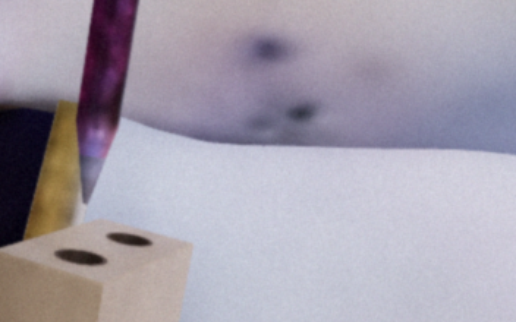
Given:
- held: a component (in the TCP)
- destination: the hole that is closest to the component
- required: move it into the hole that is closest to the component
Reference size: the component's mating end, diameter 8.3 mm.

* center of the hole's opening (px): [80, 257]
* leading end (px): [85, 203]
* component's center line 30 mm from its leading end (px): [110, 41]
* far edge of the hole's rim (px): [81, 251]
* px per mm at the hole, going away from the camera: 1.4
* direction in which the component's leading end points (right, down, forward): [-0.15, 0.98, 0.13]
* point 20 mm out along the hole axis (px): [96, 156]
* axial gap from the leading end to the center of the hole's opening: 11 mm
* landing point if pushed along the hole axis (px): [76, 261]
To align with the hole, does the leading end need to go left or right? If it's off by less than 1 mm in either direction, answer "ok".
ok
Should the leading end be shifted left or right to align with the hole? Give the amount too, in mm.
right, 1 mm
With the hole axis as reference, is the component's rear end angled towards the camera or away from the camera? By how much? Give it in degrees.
away, 6°
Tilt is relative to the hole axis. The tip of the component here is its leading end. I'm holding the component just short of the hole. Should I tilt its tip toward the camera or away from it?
Away from the camera.
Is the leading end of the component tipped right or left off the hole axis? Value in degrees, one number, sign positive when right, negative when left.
0
